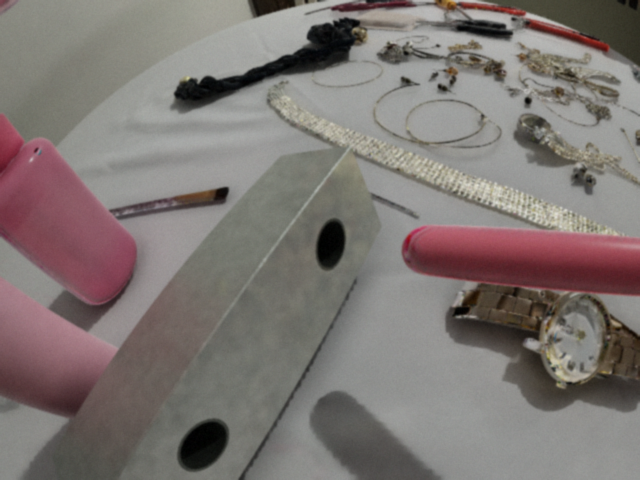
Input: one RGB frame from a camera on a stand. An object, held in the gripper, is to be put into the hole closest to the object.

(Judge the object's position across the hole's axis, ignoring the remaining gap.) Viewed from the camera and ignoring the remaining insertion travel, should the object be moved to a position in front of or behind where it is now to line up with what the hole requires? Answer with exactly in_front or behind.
in_front
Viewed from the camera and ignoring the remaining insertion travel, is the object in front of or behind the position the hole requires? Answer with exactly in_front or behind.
behind
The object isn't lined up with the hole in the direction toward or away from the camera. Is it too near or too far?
Too far
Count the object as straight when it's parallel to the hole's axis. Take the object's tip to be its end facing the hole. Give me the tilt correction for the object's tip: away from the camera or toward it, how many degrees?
Toward the camera, 2°
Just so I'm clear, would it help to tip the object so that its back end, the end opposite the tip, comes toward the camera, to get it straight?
No
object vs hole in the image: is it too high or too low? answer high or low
high
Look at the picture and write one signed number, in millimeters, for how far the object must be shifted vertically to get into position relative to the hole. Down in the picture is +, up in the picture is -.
+0.9 mm
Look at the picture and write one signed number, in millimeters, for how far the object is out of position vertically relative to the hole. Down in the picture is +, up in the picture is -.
-0.9 mm
